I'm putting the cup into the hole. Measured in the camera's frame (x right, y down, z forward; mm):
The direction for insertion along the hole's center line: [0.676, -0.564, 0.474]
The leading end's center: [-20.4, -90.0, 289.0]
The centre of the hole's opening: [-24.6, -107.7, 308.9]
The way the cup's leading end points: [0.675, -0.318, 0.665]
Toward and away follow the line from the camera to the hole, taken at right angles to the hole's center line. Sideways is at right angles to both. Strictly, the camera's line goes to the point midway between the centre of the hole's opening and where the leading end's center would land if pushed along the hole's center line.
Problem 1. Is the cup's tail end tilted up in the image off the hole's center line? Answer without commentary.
Yes
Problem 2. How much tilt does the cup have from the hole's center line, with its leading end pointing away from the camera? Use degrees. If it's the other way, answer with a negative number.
10
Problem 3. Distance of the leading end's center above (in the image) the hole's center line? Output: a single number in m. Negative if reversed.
-0.010
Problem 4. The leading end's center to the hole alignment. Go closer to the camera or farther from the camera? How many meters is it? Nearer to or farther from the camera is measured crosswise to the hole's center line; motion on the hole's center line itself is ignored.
Farther, 0.019 m
